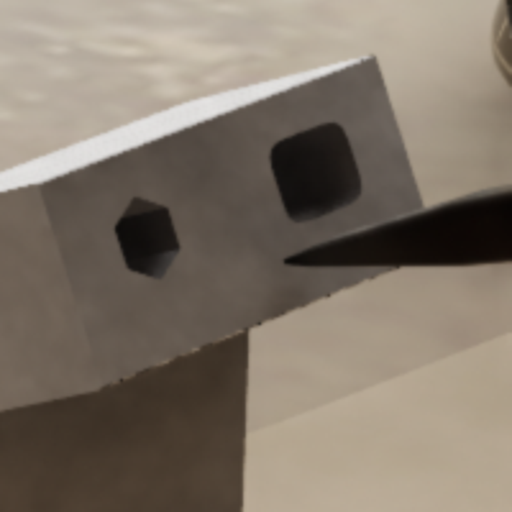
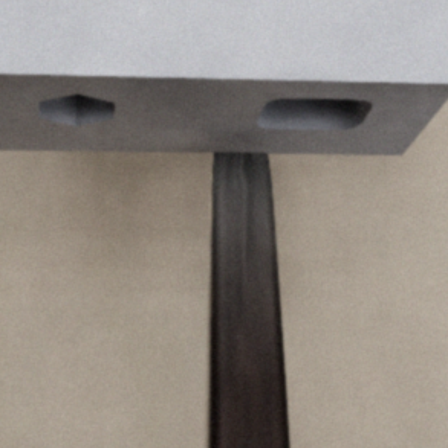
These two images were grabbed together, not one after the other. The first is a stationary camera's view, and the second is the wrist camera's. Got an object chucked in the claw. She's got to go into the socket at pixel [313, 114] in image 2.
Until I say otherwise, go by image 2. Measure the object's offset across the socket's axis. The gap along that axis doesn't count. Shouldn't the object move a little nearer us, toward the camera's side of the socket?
Yes

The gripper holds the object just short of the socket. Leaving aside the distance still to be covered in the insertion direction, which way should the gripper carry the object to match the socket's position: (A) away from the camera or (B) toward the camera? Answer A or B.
B

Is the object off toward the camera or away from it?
away

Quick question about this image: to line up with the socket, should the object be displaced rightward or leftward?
It should be displaced rightward.

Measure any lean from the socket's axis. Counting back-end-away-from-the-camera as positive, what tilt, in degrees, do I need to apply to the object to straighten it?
-3 degrees

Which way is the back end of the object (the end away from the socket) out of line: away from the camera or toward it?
Away from the camera
